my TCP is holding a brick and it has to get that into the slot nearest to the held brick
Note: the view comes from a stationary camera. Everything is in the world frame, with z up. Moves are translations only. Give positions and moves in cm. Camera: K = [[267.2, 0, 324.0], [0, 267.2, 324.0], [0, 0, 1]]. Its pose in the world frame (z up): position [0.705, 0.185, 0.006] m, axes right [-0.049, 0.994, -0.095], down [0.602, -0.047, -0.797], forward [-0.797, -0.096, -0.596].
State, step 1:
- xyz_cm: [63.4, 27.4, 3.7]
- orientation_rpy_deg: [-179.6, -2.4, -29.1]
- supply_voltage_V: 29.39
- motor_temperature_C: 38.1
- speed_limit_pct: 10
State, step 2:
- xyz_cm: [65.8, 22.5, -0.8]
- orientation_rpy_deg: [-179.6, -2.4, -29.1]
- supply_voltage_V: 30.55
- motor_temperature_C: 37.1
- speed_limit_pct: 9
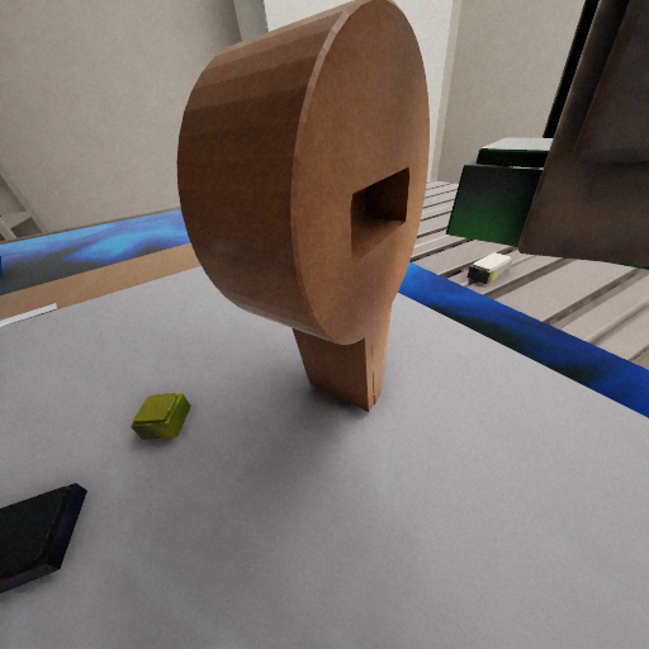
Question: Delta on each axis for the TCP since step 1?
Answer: [2.4, -4.9, -4.5]

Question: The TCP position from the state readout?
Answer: [65.8, 22.5, -0.8]
